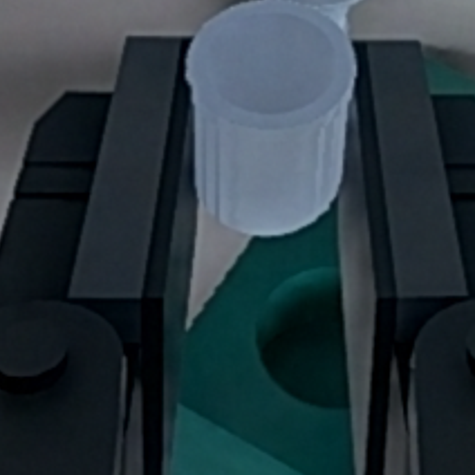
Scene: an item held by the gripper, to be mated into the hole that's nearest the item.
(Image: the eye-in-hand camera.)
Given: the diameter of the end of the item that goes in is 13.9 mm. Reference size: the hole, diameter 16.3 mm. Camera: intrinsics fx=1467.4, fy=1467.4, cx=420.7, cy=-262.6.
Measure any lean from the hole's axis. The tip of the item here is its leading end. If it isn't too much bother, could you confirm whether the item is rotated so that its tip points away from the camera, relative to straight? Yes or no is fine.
Yes

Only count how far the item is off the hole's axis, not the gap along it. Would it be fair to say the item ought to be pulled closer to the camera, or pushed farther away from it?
pushed

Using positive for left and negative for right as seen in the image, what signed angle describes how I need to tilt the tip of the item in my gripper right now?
4°

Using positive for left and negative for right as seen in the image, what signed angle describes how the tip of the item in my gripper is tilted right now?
-4°

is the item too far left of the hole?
yes
